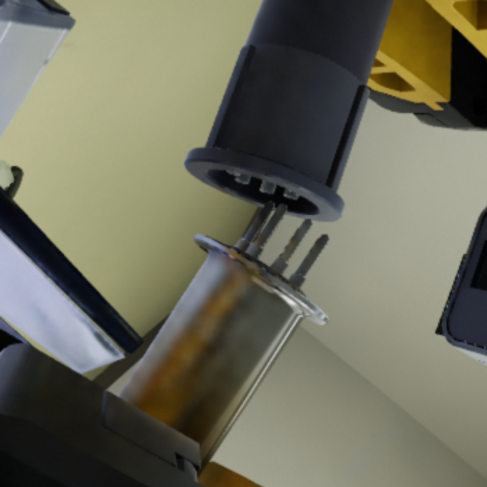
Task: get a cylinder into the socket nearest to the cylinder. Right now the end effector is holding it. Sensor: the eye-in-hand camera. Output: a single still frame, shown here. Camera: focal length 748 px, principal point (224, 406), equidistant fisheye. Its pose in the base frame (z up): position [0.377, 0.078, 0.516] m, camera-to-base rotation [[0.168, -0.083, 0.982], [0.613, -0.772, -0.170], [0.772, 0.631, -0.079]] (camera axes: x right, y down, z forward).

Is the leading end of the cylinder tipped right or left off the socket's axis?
Right

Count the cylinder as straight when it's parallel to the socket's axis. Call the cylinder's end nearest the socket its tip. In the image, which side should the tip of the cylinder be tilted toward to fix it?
Left

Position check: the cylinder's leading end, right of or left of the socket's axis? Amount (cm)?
Right, 0.82 cm

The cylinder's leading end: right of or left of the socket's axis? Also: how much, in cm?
Right, 0.82 cm

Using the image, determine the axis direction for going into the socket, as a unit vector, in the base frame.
[0.04, 0.94, -0.33]

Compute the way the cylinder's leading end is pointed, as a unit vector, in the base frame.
[0.08, 0.99, -0.10]

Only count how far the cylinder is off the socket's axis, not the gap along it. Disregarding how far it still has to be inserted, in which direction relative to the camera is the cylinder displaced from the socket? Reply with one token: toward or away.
away

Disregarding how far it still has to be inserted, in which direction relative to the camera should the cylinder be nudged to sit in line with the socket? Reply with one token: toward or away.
toward
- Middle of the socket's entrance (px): (262, 192)
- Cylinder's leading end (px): (300, 220)
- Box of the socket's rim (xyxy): [207, 169, 318, 213]
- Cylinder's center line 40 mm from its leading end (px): (181, 401)
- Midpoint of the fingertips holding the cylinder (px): (132, 459)
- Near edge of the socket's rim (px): (264, 180)
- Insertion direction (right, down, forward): [0.33, -0.94, -0.09]
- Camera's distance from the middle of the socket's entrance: 13.7 cm
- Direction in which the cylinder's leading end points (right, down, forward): [0.55, -0.83, -0.08]
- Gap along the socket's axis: 0.20 cm
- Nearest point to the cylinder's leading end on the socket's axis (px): (258, 202)
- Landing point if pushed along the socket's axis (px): (303, 210)
